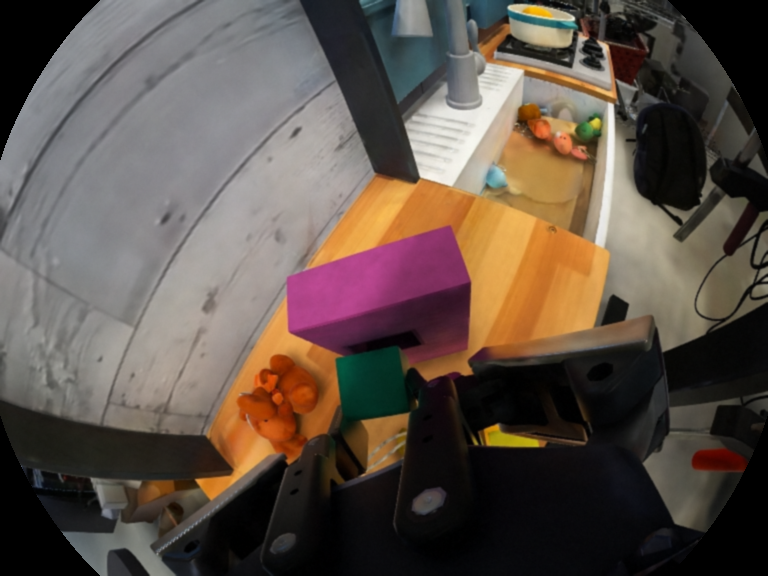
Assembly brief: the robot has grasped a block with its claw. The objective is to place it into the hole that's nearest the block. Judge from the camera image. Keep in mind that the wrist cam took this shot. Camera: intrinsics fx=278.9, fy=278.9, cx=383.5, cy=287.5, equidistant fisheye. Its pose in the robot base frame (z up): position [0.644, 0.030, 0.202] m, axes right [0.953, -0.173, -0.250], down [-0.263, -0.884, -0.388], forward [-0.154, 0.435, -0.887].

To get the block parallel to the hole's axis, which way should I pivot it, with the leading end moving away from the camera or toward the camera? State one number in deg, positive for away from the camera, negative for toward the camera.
0
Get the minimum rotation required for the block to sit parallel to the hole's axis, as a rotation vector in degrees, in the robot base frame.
[1, 0, 1]
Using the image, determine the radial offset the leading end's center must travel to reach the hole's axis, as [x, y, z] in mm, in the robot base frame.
[6.9, 0.0, -2.3]
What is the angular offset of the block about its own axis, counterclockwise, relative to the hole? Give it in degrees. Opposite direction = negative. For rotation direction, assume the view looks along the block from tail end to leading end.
-3
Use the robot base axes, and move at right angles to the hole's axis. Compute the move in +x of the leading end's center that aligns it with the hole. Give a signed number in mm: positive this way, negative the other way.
6.9
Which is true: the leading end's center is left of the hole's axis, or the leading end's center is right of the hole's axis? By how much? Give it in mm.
Left, 7.3 mm
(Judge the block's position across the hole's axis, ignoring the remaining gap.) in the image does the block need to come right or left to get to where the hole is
right
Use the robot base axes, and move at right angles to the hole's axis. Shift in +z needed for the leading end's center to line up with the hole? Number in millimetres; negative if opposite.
-2.3
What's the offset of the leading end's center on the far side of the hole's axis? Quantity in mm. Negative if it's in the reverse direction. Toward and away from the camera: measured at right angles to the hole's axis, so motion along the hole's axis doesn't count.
-0.7
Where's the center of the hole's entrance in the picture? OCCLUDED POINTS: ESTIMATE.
(387, 345)
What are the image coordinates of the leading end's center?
(374, 357)
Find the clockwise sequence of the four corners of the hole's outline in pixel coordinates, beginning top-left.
(346, 346), (411, 330), (421, 344), (368, 357)
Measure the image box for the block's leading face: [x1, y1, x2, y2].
[334, 344, 407, 367]
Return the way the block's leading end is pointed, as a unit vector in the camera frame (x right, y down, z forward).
[-0.16, -0.88, 0.44]
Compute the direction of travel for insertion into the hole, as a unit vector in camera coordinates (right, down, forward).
[-0.17, -0.88, 0.44]
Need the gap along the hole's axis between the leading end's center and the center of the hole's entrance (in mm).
4.8 mm
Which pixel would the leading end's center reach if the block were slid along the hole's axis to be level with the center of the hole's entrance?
(372, 348)
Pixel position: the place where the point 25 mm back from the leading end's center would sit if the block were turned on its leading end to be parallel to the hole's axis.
(383, 408)
